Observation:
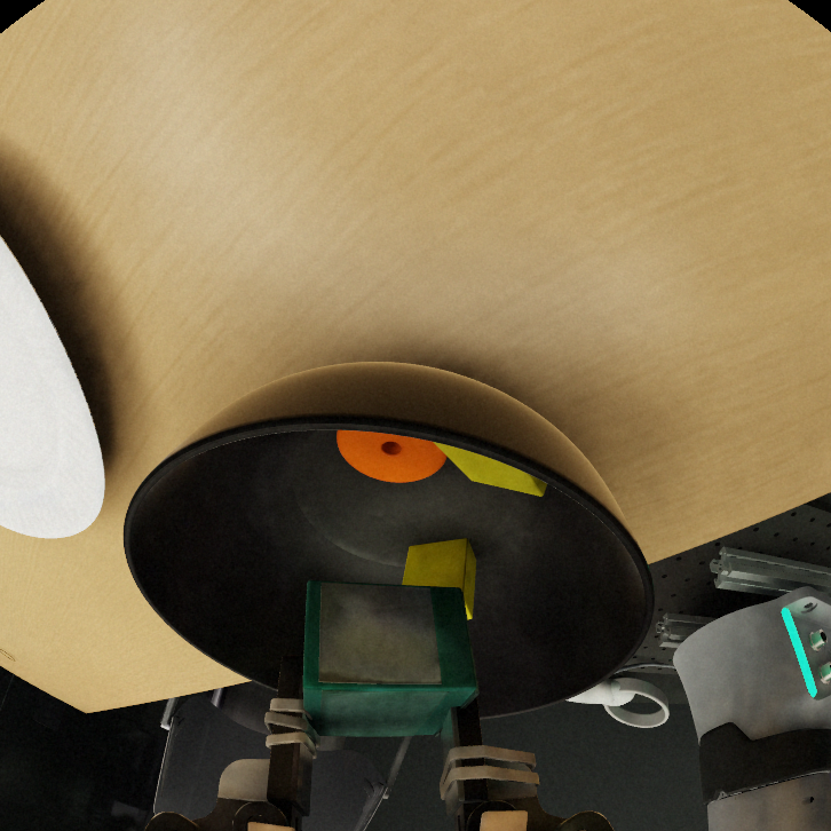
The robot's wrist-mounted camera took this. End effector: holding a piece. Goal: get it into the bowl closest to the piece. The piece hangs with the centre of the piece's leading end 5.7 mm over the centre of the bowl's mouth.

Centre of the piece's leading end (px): (376, 621)
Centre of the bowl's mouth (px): (376, 640)
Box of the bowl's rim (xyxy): [132, 432, 644, 718]
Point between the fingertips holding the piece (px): (376, 670)
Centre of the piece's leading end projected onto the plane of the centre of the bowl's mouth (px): (379, 603)
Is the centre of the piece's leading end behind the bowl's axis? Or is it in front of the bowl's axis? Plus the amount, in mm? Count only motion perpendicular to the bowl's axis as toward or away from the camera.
In front, 24.0 mm
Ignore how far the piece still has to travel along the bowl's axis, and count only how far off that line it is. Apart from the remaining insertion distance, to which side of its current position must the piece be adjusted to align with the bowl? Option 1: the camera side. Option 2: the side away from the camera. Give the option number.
2
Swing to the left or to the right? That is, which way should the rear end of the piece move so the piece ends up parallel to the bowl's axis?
Left
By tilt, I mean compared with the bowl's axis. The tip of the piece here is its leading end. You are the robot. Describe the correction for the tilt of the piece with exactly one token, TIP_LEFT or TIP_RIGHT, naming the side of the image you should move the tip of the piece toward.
TIP_RIGHT
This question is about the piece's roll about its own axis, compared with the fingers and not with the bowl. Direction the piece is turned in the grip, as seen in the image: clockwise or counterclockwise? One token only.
clockwise
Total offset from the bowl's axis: 24.0 mm
